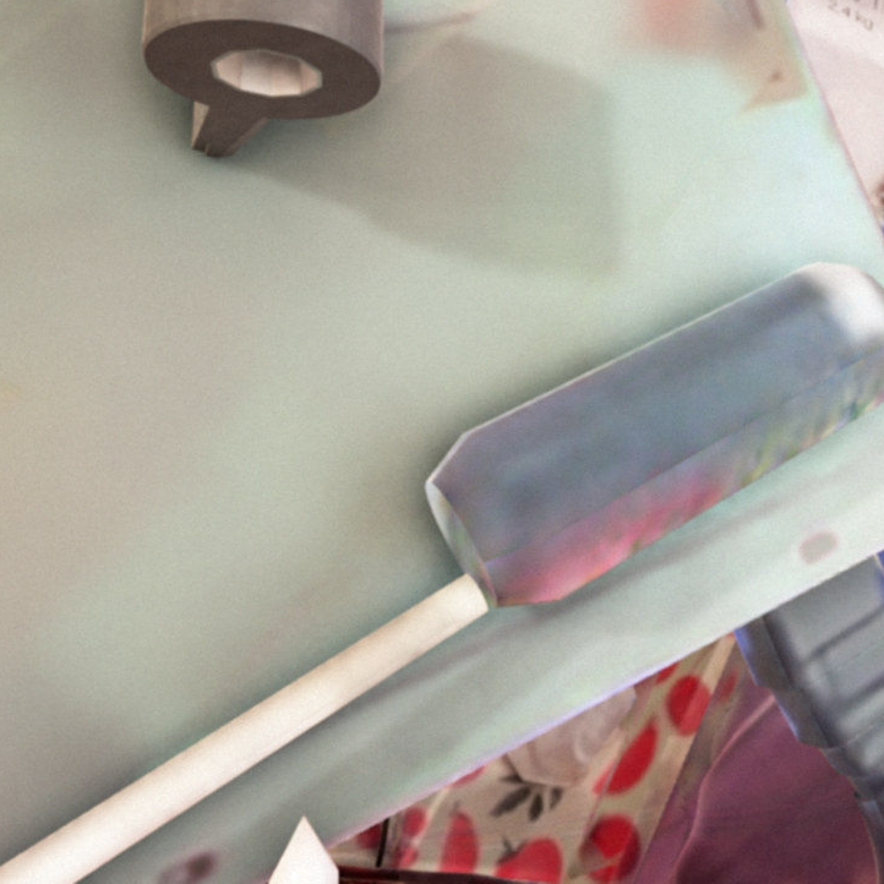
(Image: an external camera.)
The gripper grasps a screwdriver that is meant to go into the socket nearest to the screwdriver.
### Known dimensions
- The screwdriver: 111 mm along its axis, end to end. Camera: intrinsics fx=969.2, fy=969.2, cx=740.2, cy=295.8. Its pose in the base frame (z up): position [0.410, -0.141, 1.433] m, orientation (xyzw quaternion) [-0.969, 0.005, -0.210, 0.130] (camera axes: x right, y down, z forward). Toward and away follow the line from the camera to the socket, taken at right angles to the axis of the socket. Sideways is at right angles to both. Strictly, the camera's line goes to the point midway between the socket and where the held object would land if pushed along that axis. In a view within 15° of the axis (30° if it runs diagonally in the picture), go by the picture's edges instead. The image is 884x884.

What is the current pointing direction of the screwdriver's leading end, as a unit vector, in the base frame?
[-0.04, 1.00, 0.04]

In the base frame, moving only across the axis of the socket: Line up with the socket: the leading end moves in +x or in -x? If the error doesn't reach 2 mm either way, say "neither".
-x

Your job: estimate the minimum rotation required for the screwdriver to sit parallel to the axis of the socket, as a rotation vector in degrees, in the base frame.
[-2, 0, -1]

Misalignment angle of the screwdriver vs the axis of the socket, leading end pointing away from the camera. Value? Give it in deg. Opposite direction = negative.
-2

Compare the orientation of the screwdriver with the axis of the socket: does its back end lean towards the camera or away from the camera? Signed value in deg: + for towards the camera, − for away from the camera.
-2

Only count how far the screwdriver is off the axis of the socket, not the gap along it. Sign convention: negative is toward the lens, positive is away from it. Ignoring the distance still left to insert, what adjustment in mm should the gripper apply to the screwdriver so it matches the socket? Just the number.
4.4

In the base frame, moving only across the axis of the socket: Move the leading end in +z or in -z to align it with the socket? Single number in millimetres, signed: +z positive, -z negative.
-4.4

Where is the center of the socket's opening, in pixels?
(267, 74)

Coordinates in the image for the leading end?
(303, 815)

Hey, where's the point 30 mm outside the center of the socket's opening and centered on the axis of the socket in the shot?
(258, 360)

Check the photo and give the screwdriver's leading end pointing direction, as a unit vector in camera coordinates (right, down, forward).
[-0.08, -0.98, 0.20]

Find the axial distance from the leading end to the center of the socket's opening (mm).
69.7 mm

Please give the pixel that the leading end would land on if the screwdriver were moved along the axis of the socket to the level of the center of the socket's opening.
(318, 60)

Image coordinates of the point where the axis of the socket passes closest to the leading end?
(243, 815)

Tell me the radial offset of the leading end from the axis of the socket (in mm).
6.4 mm
